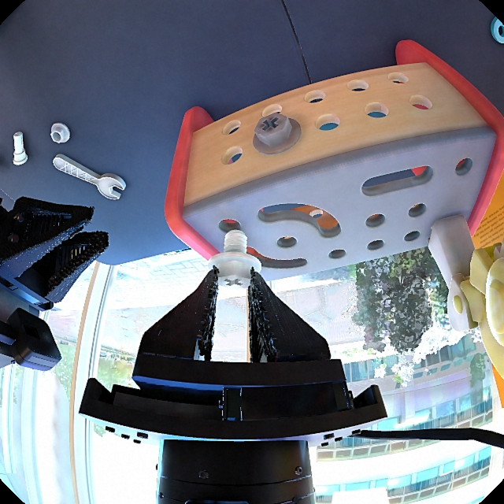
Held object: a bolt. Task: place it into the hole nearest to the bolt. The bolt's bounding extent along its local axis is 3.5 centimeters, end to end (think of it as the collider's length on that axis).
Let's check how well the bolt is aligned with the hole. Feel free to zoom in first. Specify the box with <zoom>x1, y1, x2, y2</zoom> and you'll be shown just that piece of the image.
<zoom>190, 180, 300, 290</zoom>
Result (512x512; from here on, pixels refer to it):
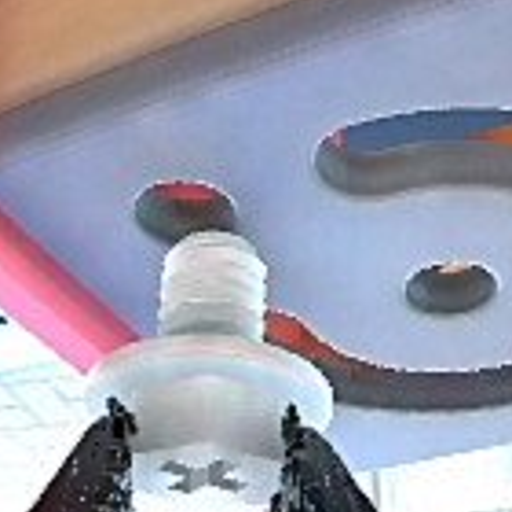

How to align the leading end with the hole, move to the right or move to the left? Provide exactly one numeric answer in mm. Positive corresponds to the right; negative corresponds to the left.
-5

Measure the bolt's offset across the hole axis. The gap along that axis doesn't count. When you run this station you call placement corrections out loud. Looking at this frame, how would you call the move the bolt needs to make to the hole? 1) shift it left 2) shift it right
1

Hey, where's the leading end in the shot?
[212, 256]

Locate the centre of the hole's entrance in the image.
[184, 215]

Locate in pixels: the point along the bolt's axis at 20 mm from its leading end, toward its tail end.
[206, 376]

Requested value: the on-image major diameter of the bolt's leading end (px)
92

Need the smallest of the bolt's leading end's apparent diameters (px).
52

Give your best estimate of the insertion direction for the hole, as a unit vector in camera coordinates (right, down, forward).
[0.01, -0.86, 0.52]

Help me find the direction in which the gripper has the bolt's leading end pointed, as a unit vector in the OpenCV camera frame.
[0.01, -0.86, 0.51]

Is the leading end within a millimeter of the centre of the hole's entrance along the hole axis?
no

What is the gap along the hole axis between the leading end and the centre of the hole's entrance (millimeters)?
7

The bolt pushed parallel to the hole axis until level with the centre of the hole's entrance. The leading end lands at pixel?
[214, 219]

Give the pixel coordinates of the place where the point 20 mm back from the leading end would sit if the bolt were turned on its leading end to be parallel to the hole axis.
[205, 375]
